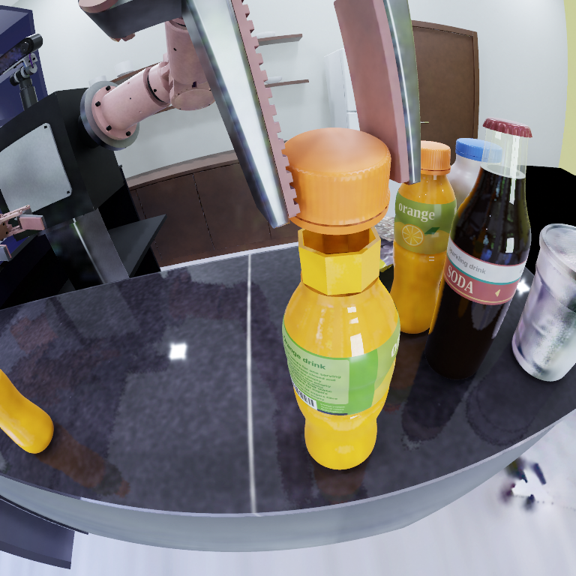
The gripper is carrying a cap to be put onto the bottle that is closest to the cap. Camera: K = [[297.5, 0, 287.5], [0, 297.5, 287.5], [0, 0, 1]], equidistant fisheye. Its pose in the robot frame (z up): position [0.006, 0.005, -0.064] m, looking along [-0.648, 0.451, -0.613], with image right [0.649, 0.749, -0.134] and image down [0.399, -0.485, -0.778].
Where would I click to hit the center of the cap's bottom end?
(335, 198)
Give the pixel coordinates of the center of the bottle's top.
(337, 234)
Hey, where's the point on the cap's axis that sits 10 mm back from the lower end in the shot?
(334, 170)
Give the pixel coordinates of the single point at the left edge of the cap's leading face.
(282, 200)
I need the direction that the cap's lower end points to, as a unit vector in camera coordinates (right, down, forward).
[0.12, 0.60, 0.79]
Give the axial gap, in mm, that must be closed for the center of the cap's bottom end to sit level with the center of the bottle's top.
11.3 mm
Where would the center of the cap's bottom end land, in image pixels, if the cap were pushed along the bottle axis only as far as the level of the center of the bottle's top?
(337, 231)
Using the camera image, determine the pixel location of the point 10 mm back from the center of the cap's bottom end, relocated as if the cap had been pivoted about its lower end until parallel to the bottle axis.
(332, 166)
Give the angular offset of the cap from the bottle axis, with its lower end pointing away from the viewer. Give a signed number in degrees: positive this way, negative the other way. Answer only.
14
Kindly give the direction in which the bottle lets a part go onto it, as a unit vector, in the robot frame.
[0.00, 0.00, -1.00]
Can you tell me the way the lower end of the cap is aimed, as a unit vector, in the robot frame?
[-0.20, 0.15, -0.97]
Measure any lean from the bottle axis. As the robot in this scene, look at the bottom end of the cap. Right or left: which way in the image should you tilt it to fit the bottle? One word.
right
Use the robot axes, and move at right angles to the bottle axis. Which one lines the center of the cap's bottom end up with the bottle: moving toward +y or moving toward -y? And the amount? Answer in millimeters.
1.3 mm -y
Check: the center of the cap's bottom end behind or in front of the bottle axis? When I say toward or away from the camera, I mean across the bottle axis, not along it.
Behind
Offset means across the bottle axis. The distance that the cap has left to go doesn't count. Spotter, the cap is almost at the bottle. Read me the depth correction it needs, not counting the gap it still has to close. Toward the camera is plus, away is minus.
+1.9 mm
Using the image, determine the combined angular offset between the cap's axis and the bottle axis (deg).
15
